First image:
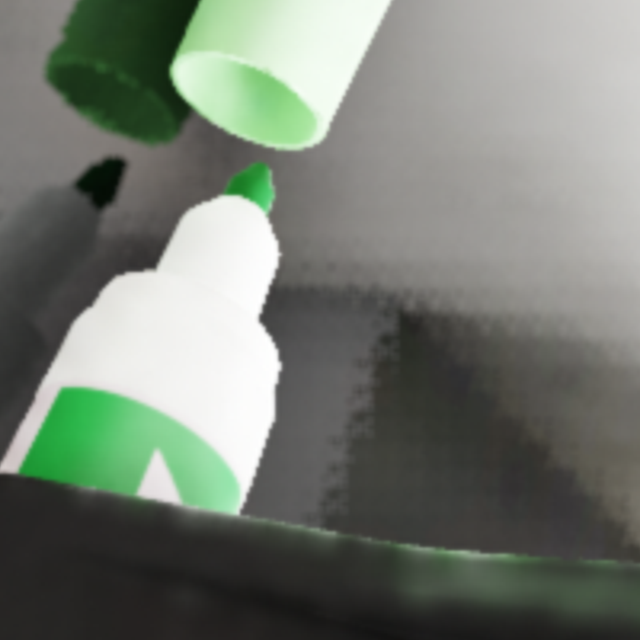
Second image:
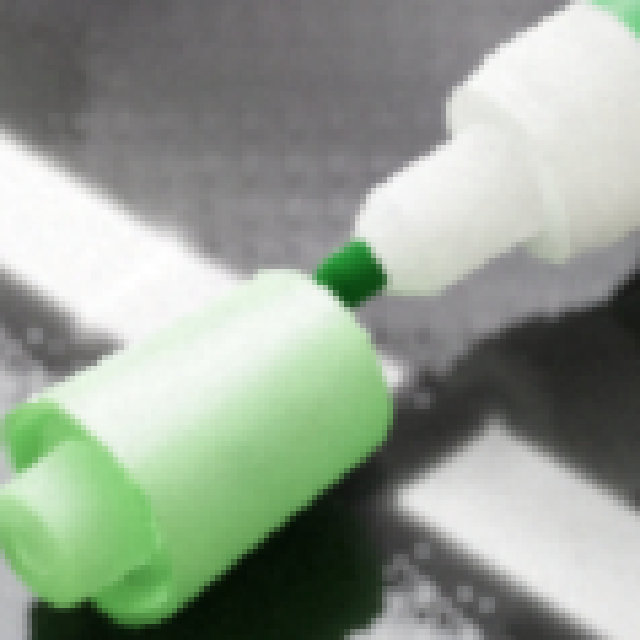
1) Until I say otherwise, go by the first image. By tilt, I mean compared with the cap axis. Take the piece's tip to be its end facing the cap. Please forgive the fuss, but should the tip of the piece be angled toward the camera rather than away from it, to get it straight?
Yes

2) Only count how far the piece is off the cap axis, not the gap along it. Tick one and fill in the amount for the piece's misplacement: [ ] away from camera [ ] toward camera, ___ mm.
Away from camera, 3.3 mm

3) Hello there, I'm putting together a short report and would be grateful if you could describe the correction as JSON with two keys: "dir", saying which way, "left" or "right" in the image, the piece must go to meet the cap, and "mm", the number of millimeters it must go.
{"dir": "left", "mm": 3.8}
